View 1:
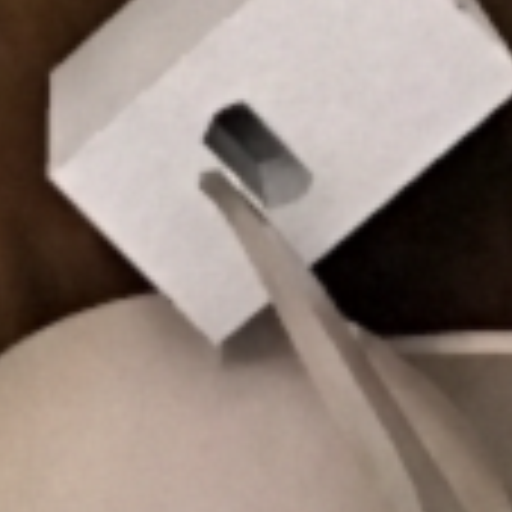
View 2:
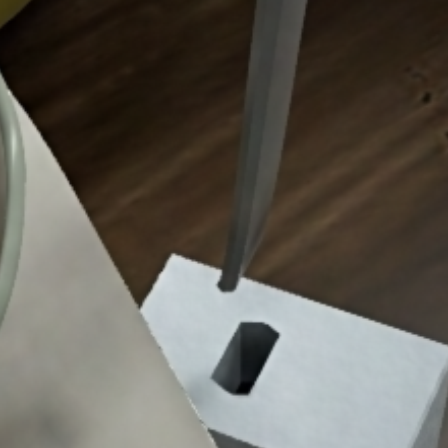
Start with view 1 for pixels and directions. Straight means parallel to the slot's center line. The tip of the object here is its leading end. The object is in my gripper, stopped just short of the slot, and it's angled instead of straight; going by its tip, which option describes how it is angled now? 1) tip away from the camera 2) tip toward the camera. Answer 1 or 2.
1
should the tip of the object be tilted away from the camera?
no
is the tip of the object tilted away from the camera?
yes
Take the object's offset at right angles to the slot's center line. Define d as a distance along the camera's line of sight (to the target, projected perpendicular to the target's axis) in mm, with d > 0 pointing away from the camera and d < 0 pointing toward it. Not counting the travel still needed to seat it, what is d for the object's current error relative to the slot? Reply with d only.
-1
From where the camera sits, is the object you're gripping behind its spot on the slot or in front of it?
In front
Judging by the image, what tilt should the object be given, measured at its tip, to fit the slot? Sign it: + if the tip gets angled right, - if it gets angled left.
6°
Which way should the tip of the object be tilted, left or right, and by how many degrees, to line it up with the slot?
Right, 6 degrees
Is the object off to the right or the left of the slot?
It's off to the left.
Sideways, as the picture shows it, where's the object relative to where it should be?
Too far left
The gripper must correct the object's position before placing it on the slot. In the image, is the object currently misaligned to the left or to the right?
To the left
